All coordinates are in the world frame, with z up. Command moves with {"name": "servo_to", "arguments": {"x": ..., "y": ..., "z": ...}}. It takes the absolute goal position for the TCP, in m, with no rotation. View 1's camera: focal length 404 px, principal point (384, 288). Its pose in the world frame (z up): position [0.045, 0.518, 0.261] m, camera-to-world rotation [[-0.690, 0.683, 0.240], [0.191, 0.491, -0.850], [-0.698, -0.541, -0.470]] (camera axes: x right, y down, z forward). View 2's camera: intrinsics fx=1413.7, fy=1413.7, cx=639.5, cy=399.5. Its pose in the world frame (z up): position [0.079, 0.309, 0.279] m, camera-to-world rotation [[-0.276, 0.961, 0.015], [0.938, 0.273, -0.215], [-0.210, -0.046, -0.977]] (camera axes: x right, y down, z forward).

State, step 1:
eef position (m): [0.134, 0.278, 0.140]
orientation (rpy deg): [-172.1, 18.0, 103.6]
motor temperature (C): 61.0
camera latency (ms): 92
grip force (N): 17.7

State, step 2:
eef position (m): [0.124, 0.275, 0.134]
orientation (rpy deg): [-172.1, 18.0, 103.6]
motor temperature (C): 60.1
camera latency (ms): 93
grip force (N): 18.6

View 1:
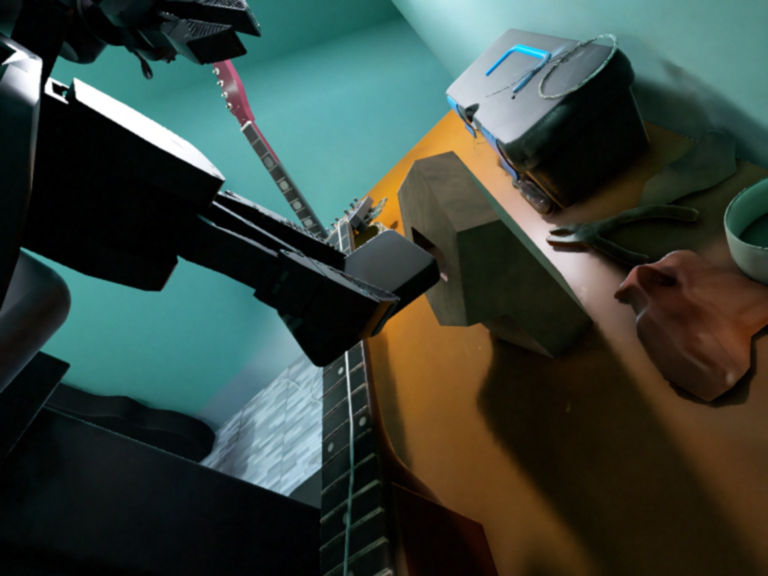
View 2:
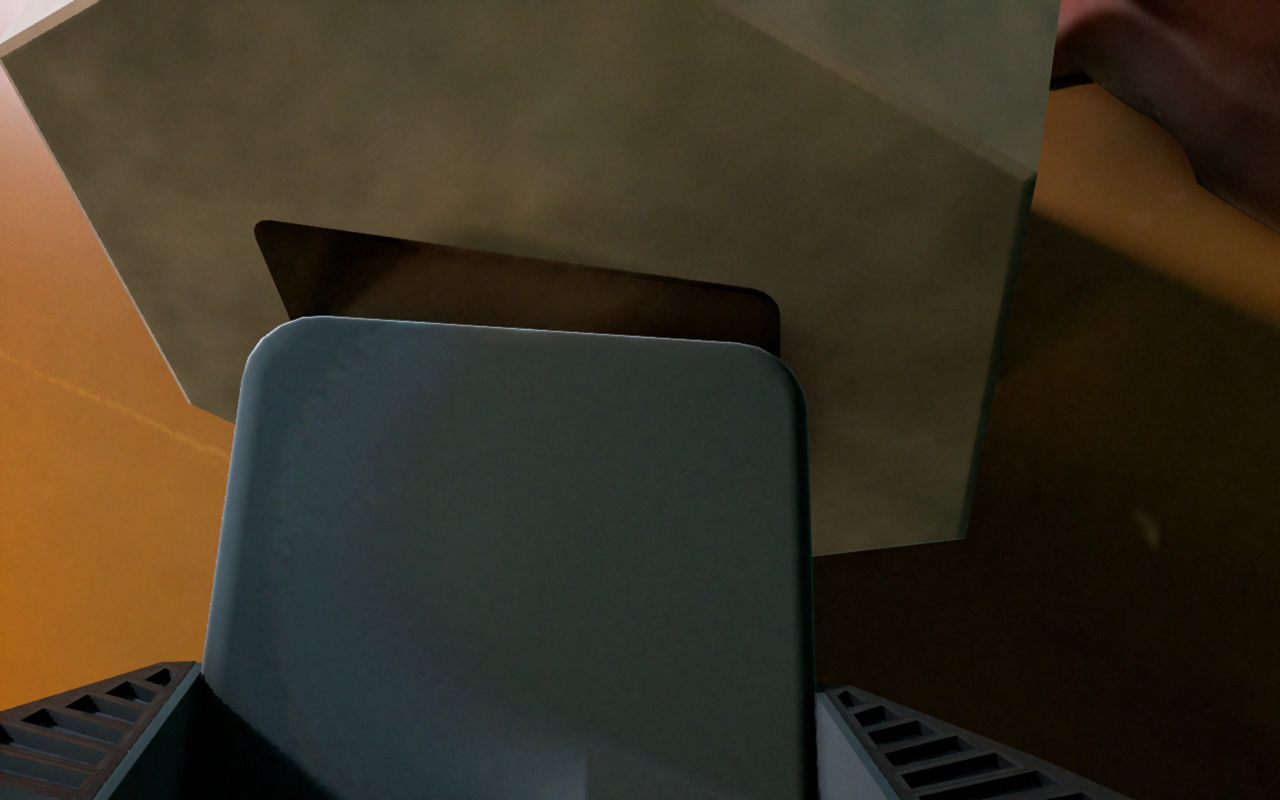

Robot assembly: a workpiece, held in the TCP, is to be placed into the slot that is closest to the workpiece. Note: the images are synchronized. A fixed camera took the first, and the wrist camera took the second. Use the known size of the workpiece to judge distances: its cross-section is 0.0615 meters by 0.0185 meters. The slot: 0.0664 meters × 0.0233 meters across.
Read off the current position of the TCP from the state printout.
[0.124, 0.275, 0.134]
